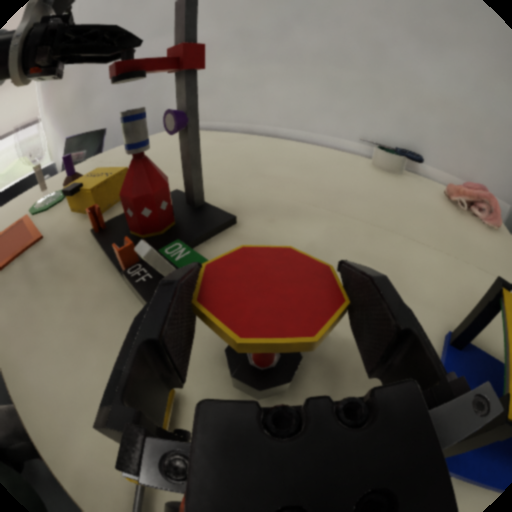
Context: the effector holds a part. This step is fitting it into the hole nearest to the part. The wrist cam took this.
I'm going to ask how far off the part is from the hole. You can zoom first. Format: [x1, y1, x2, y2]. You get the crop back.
[220, 290, 320, 390]
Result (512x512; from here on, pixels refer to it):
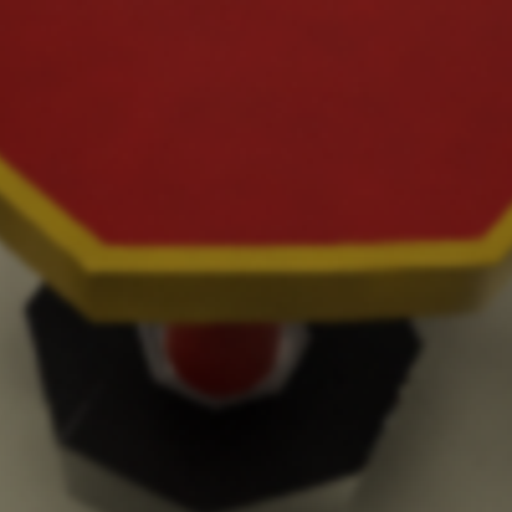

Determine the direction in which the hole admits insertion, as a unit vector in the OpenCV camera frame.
[-0.03, 0.77, 0.64]

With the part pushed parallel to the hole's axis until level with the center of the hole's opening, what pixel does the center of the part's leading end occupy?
(219, 364)

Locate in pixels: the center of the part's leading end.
(220, 359)

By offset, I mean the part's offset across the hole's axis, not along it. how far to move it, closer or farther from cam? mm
farther, 5 mm

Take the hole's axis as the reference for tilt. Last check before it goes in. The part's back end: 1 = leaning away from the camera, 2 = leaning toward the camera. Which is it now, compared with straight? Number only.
1

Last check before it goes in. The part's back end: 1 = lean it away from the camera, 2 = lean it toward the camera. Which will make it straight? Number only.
2

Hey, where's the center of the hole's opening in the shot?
(223, 329)

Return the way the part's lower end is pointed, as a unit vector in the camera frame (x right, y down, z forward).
[-0.04, 0.85, 0.53]
